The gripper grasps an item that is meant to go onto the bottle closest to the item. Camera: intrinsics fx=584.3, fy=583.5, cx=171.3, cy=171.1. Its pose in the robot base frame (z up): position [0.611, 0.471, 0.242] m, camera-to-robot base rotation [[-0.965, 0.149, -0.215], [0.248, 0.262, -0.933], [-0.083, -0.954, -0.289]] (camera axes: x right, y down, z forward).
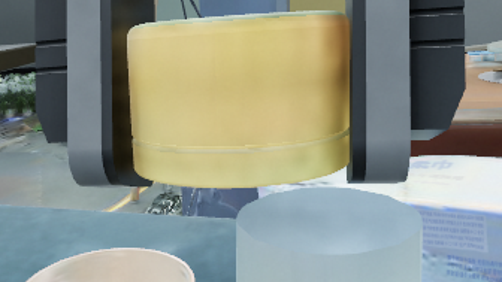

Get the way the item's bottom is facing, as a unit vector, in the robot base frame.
[0.04, 0.07, -1.00]
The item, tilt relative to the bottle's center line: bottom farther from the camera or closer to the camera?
closer
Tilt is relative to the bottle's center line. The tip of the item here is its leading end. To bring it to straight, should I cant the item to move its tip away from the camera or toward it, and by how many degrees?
Tip away from the camera, 4°
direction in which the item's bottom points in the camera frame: [0.06, 0.97, 0.22]
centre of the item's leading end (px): [239, 162]
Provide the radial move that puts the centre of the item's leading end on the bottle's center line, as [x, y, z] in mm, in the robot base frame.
[-11.4, 5.3, 0.0]
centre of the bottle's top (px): [325, 215]
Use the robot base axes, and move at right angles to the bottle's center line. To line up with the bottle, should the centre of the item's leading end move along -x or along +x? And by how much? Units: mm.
-x, 11.4 mm
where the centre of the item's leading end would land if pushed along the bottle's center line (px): [242, 216]
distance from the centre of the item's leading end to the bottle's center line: 12.6 mm
